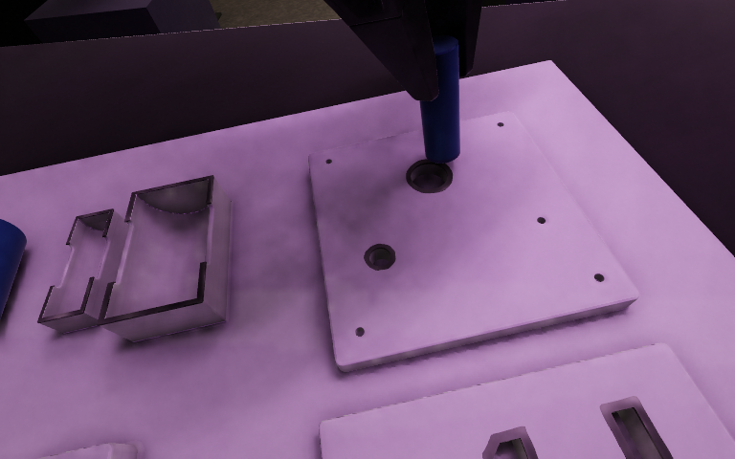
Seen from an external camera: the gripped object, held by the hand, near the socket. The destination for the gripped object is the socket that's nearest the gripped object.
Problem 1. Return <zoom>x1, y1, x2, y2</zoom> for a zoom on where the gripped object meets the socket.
<zoom>310, 0, 550, 240</zoom>
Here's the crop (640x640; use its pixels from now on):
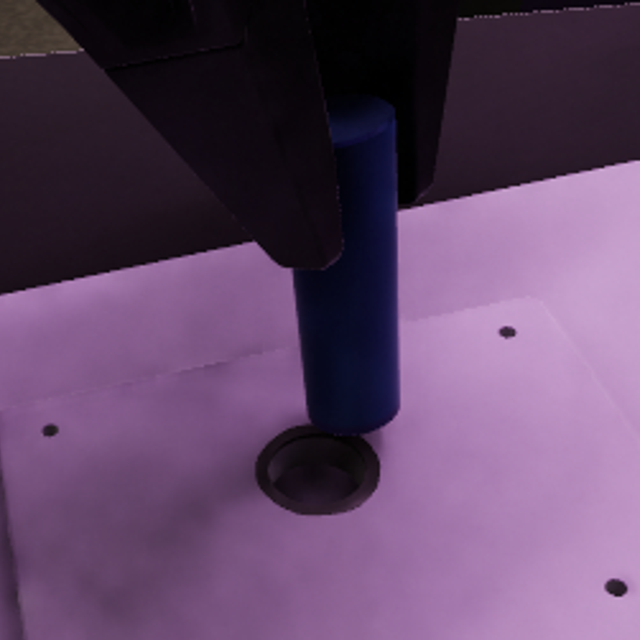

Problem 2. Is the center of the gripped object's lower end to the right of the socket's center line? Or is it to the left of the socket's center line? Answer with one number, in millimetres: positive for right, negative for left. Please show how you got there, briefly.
Leading end at (353, 408), socket at (316, 468)
Gap along the axis ≈ 6.6 mm
Pushed straight in, it lands at (350, 435)
Its miss has a component of 31.6 px right
Scale that way ≈ 5.66 px/mm
Offset = 31.6 / 5.66 = 5.6 mm
So: 5.6

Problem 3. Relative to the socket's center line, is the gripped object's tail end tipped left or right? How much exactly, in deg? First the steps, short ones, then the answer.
Leading end at (353, 408)
30 mm back along its center line: (343, 250)
If it were straight, that would be at (367, 260)
The difference has a component of 24.5 px left
At about 6.75 px/mm, that's 24.5 / 6.75 = 3.6 mm
Its tail end leans asin(3.6 / 30) = 7° that way, so its leading end points right
So: Left, 7°

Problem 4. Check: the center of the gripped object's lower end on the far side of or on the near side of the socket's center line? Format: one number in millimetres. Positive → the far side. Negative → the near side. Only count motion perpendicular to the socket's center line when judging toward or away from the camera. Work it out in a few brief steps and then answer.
Leading end at (353, 408), socket at (316, 468)
Gap along the axis ≈ 6.6 mm
Pushed straight in, it lands at (350, 435)
Its miss has a component of 34.1 px to the far side
Scale that way ≈ 4.07 px/mm
Offset = 34.1 / 4.07 = 8.4 mm
So: 8.4

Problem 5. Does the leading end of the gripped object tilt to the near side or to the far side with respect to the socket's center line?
Near side

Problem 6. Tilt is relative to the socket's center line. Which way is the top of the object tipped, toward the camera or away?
away
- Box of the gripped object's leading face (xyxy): [307, 380, 400, 438]
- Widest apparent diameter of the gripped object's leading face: 93 px
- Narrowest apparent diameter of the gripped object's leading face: 56 px
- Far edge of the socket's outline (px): (319, 433)
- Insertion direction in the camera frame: [0.11, 0.56, 0.82]
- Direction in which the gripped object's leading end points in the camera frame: [0.21, 0.65, 0.73]
